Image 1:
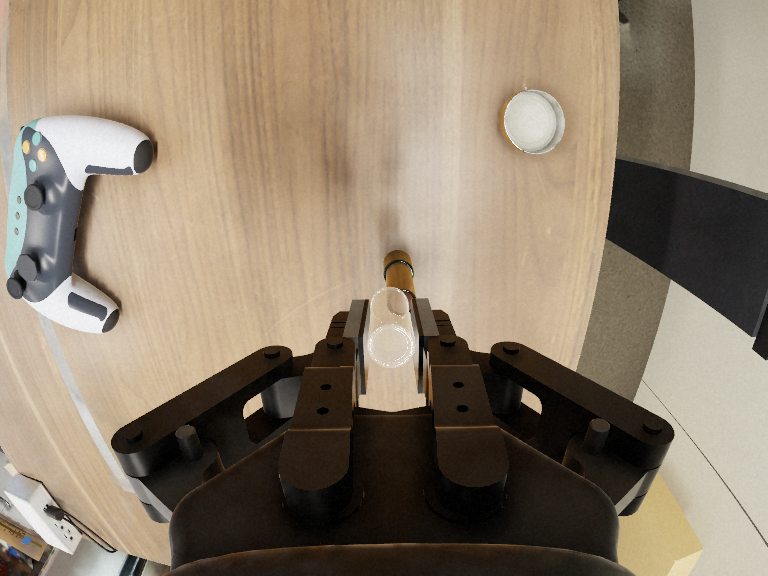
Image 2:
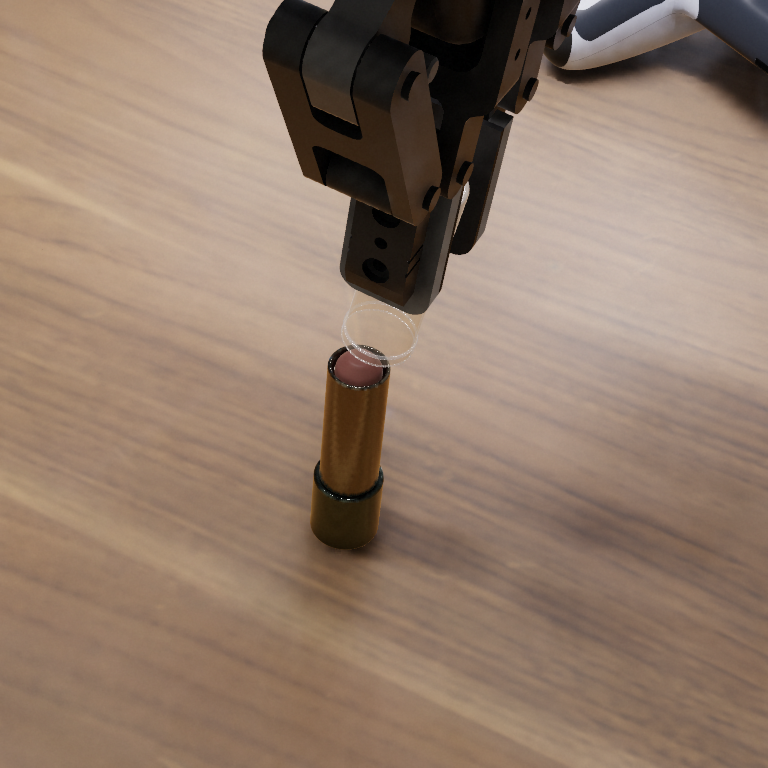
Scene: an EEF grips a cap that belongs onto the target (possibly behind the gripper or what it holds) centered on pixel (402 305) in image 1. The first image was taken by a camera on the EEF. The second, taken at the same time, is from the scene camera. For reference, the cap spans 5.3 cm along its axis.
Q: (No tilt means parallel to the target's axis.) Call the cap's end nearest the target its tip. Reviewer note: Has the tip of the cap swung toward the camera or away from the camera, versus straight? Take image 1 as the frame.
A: The tip has swung 9° away from the camera.
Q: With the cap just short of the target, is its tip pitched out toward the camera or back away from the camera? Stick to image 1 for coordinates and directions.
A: Back away from the camera
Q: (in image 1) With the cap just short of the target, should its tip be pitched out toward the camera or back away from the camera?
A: Out toward the camera
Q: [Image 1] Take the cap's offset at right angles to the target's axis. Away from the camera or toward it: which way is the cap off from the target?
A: toward
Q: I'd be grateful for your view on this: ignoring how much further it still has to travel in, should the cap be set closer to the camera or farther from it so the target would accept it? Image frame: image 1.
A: farther
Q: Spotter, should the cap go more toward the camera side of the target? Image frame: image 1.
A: No
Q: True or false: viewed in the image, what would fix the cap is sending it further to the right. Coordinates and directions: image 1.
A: True
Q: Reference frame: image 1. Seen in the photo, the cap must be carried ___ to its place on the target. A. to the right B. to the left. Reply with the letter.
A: A
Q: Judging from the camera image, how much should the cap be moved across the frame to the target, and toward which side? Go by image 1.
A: 6.1 mm toward the right
